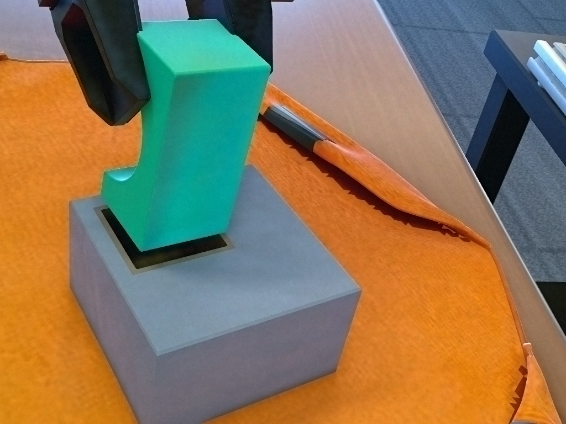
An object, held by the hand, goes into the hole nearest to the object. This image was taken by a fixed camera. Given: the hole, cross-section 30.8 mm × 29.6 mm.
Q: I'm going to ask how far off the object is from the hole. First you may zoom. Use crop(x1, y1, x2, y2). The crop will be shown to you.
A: crop(40, 0, 380, 340)
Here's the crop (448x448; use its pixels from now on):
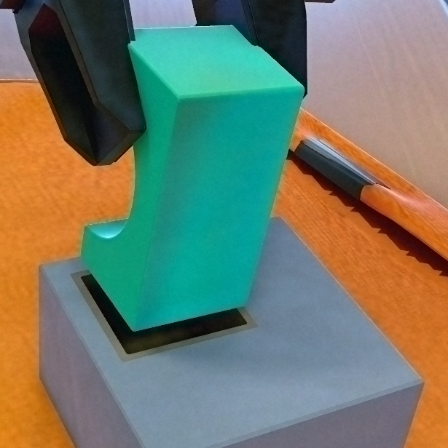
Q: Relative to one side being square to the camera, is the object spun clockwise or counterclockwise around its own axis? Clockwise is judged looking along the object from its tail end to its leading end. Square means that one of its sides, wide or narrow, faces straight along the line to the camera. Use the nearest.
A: Counterclockwise
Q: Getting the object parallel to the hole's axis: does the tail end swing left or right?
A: Left
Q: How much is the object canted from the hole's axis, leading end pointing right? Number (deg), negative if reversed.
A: -5
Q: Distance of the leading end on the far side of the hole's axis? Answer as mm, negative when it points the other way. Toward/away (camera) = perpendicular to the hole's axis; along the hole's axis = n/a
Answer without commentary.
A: 1.9
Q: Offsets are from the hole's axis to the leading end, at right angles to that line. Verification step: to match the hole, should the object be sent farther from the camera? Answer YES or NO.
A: NO
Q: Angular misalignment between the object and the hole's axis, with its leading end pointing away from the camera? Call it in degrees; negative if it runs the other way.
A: -1
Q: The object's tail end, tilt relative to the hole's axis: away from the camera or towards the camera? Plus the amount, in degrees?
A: 1° away
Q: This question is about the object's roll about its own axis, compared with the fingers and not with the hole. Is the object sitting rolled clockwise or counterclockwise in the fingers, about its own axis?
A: Counterclockwise
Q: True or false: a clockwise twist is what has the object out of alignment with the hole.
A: False
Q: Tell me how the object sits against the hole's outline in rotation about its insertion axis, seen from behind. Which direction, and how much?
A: Counterclockwise, 4 degrees
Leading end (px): (162,282)
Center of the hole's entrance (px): (163,300)
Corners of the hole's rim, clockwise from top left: (79,276), (195,252), (248,323), (127,354)
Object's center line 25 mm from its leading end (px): (180,197)
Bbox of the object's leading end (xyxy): [78, 237, 246, 334]
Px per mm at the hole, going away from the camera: 2.7
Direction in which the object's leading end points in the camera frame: [-0.25, 0.78, 0.58]
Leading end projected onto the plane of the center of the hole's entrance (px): (161,294)
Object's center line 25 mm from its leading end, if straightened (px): (170,197)
